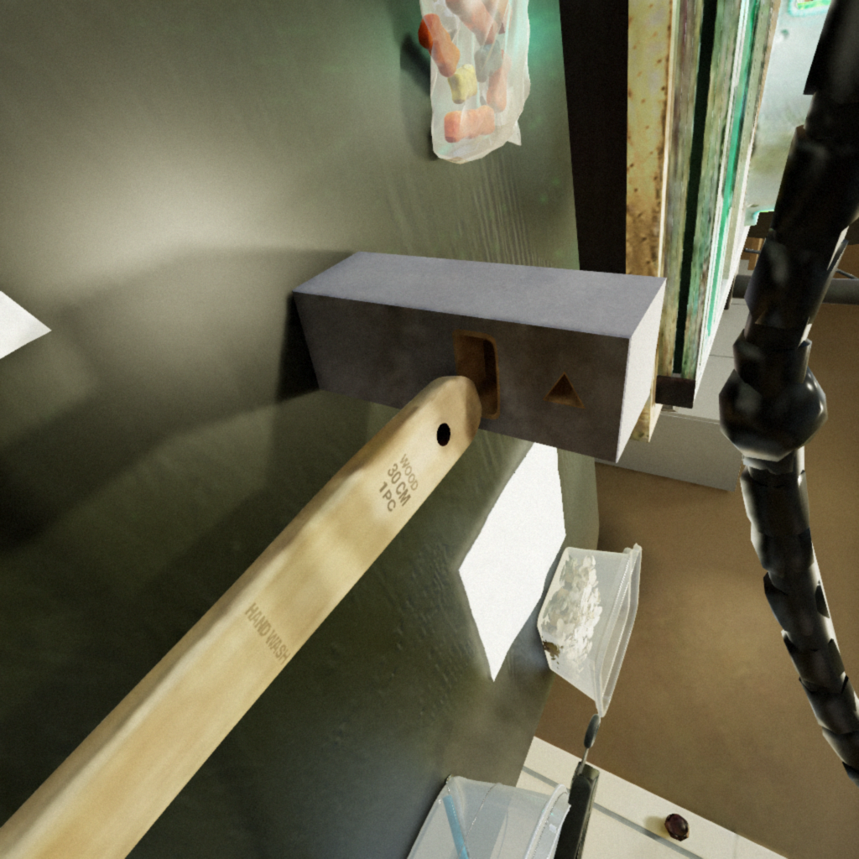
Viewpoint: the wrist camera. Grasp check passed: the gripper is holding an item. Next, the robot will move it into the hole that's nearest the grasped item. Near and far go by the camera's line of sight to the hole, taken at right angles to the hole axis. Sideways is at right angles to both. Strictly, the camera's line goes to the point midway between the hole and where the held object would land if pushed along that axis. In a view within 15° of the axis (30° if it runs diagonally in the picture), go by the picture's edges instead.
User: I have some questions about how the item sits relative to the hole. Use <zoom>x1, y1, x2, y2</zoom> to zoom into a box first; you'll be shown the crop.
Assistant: <zoom>240, 210, 610, 580</zoom>
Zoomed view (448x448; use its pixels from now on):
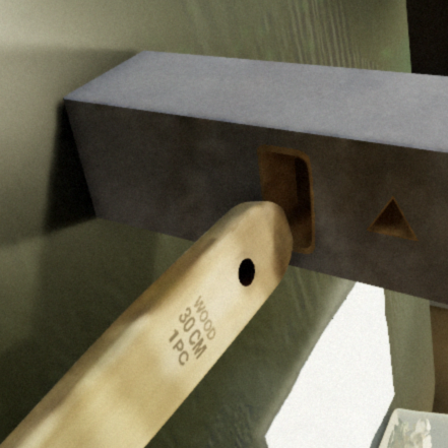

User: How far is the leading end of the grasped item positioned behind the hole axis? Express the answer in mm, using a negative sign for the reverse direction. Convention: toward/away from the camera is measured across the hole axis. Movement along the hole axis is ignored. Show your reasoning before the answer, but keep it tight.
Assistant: Leading end at (277, 222), hole at (287, 201)
Gap along the axis ≈ 5.1 mm
Pushed straight in, it lands at (286, 211)
Its miss has a component of 7.8 px away from the viewer
Scale that way ≈ 2.94 px/mm
Offset = 7.8 / 2.94 = 2.7 mm
=> 2.7

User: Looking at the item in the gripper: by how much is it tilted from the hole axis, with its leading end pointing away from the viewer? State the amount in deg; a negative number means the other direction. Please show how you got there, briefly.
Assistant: Leading end at (277, 222)
50 mm back along its center line: (165, 353)
If it were straight, that would be at (163, 349)
The difference has a component of 1.2 px away from the viewer
At about 2.62 px/mm, that's 1.2 / 2.62 = 0.5 mm
Its tail end leans asin(0.5 / 50) = 1° that way, so its leading end points toward the viewer
=> -1

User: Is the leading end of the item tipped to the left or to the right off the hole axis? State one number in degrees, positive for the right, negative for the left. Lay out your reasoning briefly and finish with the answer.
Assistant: Leading end at (277, 222)
50 mm back along its center line: (165, 353)
If it were straight, that would be at (163, 349)
The difference has a component of 3.5 px to the right
At about 4.95 px/mm, that's 3.5 / 4.95 = 0.7 mm
Its tail end leans asin(0.7 / 50) = 1° that way, so its leading end points to the left
=> -1

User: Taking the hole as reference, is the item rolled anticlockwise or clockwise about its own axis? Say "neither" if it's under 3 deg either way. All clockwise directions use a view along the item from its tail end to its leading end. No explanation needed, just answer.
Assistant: Anticlockwise

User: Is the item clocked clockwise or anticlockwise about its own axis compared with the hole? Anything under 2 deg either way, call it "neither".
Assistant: Anticlockwise
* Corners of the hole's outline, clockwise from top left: (259, 150), (308, 158), (313, 250), (269, 240)
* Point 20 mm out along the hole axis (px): (248, 244)
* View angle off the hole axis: 42 deg
